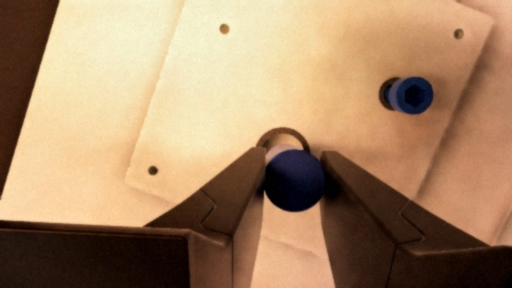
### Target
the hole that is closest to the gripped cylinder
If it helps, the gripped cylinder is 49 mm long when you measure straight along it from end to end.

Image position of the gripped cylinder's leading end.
(285, 164)

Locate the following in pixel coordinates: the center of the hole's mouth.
(282, 155)

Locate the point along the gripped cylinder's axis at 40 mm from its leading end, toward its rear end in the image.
(292, 176)

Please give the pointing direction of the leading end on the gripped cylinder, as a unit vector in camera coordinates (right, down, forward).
[0.02, -0.03, 1.00]

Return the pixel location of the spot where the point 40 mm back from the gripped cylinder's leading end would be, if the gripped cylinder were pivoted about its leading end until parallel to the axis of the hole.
(294, 192)

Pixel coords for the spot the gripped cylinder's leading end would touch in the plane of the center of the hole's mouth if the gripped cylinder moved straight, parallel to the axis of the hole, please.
(283, 161)

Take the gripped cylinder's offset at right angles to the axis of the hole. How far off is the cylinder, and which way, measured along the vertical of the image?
2.5 mm toward the bottom

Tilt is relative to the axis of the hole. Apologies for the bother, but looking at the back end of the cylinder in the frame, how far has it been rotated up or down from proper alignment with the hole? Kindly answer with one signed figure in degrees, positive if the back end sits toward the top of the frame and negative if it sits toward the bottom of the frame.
+6°

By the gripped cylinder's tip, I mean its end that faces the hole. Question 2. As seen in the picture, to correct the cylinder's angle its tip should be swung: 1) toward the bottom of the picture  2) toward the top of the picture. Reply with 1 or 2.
2

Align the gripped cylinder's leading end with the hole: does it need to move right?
no

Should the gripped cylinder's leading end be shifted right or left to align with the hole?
left
